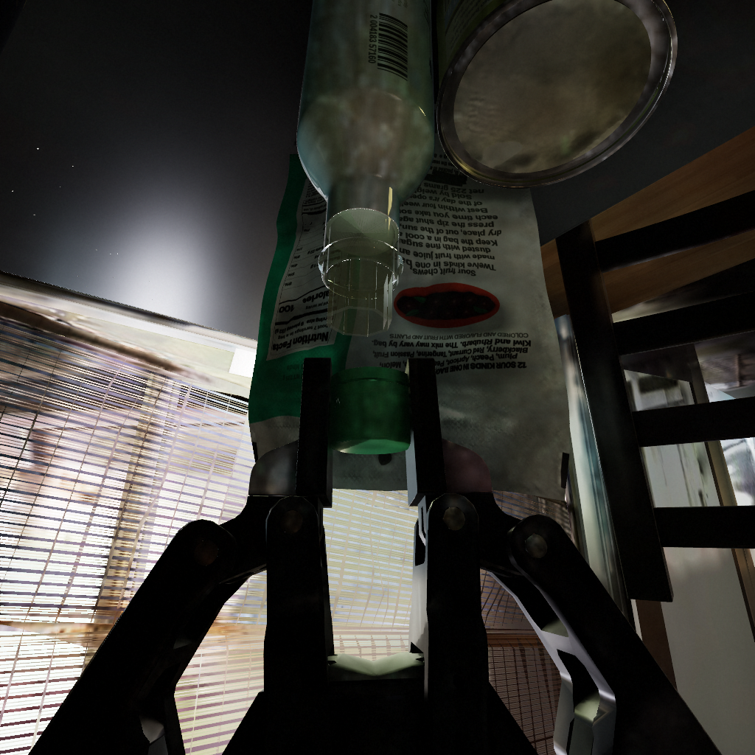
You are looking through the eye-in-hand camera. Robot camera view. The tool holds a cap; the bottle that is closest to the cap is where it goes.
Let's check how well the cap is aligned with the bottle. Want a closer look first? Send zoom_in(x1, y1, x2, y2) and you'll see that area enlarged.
zoom_in(250, 270, 480, 500)
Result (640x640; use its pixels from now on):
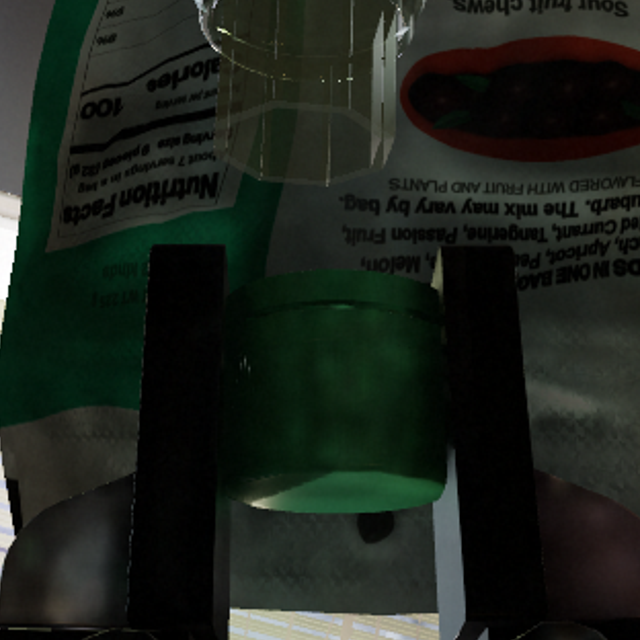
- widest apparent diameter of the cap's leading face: 230 px
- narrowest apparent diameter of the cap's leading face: 77 px
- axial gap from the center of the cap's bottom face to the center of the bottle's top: 16.8 mm

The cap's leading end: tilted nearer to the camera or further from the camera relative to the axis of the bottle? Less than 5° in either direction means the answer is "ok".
ok
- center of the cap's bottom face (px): (336, 310)
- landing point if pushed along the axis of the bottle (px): (341, 168)

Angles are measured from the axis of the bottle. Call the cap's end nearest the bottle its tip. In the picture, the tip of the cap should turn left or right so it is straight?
right
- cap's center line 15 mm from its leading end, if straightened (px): (332, 448)

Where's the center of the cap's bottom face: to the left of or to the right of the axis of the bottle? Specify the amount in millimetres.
right, 4.3 mm

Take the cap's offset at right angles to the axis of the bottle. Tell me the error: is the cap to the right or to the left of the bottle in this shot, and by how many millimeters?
To the right, 4.3 millimeters
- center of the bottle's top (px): (302, 146)
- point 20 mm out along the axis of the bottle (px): (294, 322)
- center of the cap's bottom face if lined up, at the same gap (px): (296, 292)

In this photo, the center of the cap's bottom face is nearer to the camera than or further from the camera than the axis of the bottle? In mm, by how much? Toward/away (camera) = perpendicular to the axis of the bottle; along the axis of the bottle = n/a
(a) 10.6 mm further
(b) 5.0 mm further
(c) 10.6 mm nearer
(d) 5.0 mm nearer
b

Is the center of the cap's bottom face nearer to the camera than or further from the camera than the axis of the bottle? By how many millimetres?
further, 5.0 mm
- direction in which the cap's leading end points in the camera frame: [0.00, -0.94, 0.35]
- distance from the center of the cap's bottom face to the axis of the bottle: 6.6 mm
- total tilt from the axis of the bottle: 1.6°
